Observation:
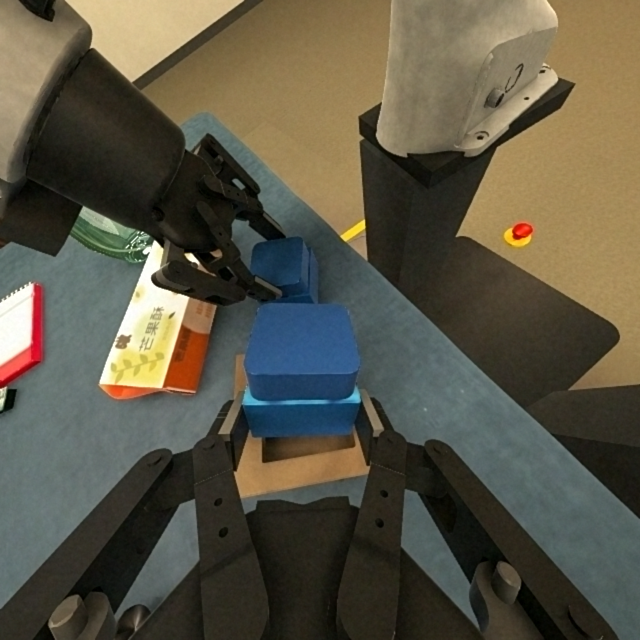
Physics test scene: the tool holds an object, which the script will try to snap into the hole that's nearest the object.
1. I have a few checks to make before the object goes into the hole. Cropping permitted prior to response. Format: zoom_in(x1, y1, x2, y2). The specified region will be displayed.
zoom_in(210, 290, 430, 510)
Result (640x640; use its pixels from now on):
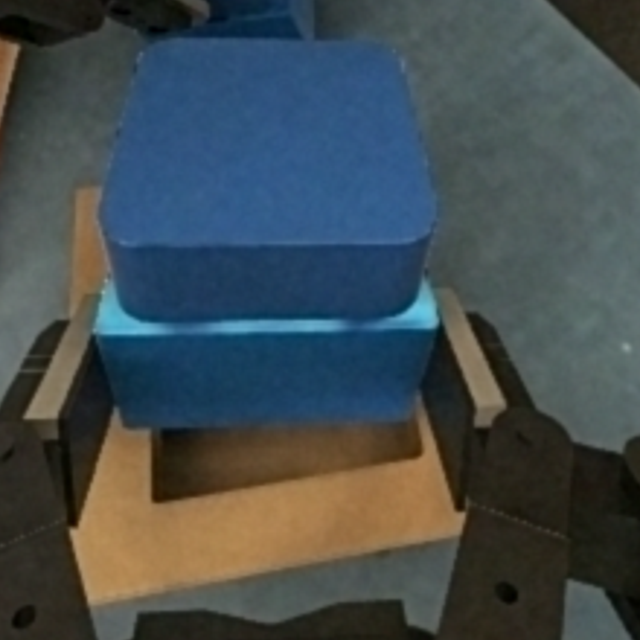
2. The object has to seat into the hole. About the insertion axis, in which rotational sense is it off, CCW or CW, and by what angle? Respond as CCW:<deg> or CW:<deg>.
CW:6.4
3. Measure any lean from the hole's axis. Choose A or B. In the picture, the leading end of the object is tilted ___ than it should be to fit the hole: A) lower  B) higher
A
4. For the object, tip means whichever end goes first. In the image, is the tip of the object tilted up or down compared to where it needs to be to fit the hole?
down
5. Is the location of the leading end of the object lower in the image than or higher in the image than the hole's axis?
higher
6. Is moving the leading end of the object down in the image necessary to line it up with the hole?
yes
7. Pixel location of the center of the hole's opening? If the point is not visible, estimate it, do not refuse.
(275, 337)
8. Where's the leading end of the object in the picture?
(269, 297)
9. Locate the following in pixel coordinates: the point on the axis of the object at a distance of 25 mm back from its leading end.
(270, 234)
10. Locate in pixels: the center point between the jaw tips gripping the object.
(271, 330)
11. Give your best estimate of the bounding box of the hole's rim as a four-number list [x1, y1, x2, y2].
[148, 208, 425, 505]
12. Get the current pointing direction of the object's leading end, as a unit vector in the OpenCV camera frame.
[-0.05, 0.78, 0.62]
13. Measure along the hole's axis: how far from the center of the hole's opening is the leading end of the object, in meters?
Hard to tell when looking along the axis: roughly 0.0000 to 0.0180 m. A look from the side would settle it.
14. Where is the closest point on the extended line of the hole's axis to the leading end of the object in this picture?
(275, 323)
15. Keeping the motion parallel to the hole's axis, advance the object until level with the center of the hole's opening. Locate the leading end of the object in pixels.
(270, 312)
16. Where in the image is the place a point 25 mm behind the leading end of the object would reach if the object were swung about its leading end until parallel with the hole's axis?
(267, 262)
